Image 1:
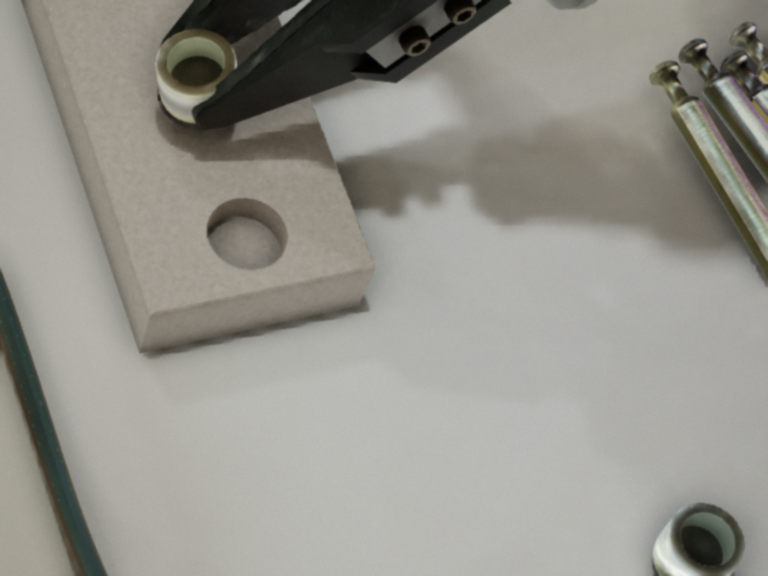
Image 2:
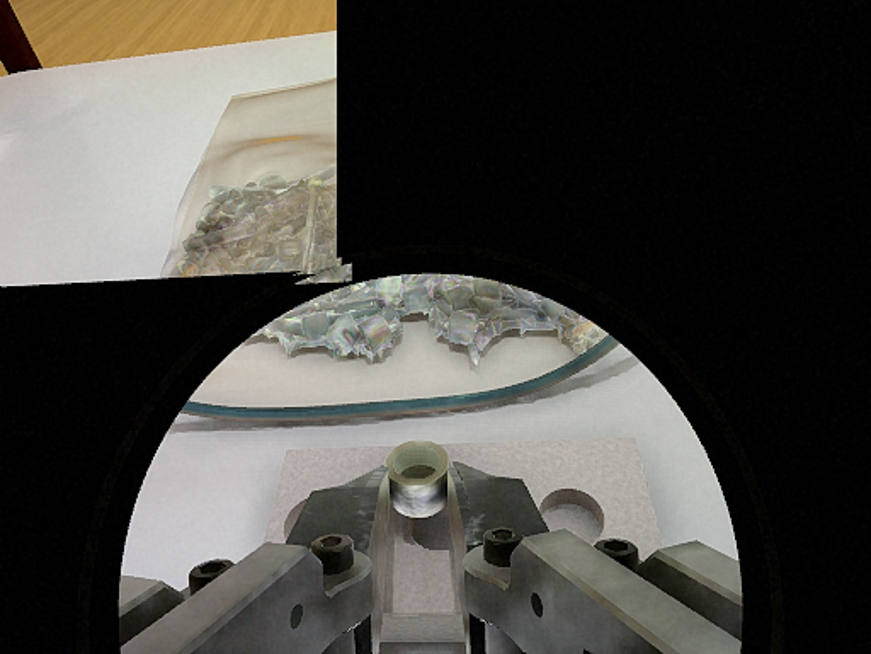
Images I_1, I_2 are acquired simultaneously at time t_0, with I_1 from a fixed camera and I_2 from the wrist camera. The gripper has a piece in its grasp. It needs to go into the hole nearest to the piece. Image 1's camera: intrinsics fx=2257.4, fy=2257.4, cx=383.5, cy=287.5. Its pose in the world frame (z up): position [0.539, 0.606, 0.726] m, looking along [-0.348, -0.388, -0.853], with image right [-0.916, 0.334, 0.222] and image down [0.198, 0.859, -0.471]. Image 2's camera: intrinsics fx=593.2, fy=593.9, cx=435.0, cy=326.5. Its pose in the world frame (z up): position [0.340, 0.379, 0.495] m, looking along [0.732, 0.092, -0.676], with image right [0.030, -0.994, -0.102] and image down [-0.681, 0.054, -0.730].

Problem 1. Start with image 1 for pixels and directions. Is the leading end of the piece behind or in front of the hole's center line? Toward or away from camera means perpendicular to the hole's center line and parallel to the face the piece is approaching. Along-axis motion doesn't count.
In front
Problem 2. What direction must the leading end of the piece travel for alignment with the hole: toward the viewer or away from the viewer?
Away
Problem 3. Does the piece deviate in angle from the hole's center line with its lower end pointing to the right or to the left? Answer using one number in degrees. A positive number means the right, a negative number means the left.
+11
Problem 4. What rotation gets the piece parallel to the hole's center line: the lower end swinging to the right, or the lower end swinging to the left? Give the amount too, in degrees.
Left, 11°
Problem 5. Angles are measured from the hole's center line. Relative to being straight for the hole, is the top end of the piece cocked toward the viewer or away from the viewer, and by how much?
Toward the viewer, 4°
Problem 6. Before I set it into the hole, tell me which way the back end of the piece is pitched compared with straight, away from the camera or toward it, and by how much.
Toward the camera by 4°
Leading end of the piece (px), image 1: [199, 94]
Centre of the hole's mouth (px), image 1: [197, 95]
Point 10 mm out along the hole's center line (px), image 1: [205, 67]
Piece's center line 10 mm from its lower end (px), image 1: [196, 66]
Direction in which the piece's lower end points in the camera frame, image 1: [-0.02, 0.45, 0.89]
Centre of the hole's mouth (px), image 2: [440, 520]
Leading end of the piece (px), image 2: [420, 497]
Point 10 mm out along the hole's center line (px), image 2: [436, 498]
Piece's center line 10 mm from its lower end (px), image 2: [417, 466]
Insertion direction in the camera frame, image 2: [0.10, 0.73, 0.68]
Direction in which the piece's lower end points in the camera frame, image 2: [0.06, 0.85, 0.52]
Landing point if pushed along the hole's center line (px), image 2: [424, 512]
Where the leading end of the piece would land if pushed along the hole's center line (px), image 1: [193, 114]
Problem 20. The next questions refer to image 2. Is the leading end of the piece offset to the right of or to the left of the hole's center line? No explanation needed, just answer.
Left
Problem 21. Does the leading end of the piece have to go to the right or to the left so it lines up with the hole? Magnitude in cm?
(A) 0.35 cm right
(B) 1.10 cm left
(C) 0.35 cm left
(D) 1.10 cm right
A
